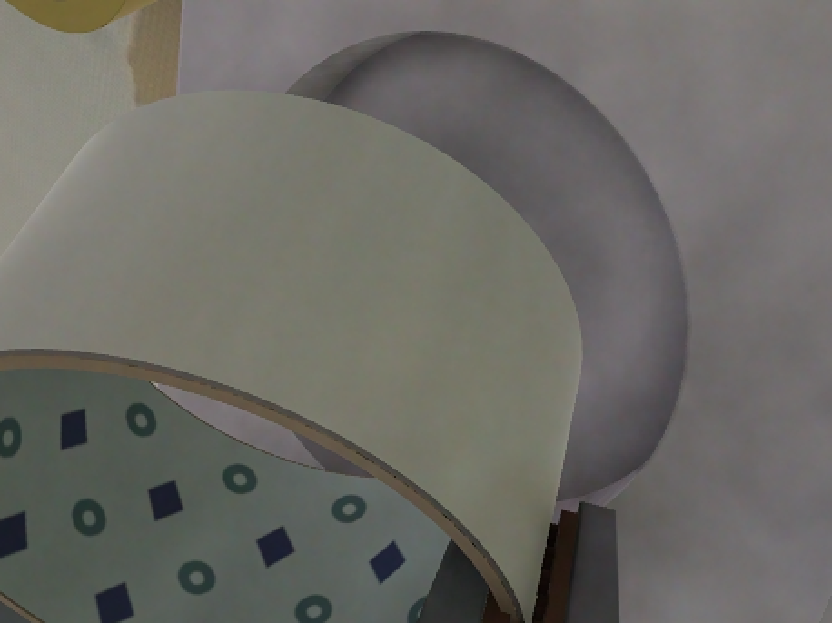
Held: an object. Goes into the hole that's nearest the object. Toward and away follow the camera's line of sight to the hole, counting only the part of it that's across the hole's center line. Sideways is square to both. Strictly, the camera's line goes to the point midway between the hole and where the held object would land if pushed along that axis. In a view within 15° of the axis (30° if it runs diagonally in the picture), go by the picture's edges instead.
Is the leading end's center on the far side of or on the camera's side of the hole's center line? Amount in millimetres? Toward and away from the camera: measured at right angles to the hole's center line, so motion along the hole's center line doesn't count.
Far side, 3.4 mm
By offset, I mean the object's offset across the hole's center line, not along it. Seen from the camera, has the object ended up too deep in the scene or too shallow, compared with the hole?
Too deep
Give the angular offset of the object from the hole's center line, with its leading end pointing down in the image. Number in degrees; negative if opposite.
-30
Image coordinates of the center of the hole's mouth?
(430, 303)
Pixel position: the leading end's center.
(310, 321)
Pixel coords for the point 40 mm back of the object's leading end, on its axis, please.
(211, 550)
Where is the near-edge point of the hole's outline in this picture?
(657, 192)
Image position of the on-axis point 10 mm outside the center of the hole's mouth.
(398, 320)
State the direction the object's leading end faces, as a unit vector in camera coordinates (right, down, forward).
[0.26, -0.73, 0.64]
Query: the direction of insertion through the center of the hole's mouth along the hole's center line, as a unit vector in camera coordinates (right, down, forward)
[0.53, -0.31, 0.79]
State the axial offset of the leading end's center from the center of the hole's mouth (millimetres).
24.8 mm
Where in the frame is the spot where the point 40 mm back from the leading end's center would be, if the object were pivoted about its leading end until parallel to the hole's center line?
(109, 417)
